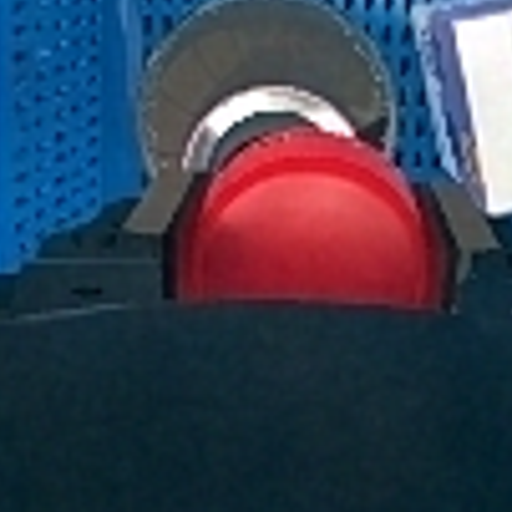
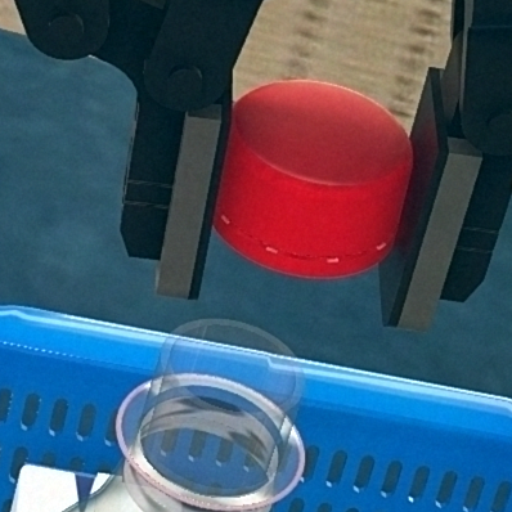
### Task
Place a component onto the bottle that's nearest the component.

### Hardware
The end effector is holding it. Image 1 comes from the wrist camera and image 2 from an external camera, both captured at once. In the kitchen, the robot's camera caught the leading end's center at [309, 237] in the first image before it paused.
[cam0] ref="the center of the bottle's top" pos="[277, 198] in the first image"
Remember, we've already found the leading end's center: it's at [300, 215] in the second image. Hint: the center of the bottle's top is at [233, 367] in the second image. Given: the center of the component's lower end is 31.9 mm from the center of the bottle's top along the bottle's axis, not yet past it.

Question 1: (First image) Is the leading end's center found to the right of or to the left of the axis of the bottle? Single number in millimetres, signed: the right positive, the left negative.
3.6

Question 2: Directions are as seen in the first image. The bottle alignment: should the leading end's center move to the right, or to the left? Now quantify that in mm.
Left, 3.6 mm

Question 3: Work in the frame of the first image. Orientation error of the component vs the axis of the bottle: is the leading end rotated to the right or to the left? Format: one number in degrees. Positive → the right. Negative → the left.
3

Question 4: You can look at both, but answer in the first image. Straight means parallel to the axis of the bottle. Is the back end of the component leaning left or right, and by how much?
Left, 3°

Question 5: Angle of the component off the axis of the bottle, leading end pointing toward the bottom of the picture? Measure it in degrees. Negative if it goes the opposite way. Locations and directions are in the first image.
-1

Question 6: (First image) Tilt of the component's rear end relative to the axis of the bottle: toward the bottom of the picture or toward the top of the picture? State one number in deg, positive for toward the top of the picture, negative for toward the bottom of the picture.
-1

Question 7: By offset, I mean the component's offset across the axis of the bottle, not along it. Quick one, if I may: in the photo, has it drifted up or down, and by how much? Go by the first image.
Up, 1.7 mm

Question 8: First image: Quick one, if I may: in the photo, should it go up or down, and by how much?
Down, 1.7 mm
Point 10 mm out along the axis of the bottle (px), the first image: [278, 212]
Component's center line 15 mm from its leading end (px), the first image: [309, 271]
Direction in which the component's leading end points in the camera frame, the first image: [0.07, -0.35, 0.94]
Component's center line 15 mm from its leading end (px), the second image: [318, 140]
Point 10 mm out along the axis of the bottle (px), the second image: [246, 322]
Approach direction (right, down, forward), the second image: [-0.19, 0.79, 0.58]
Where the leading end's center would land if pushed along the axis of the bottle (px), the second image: [253, 364]
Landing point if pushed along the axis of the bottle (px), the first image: [299, 188]
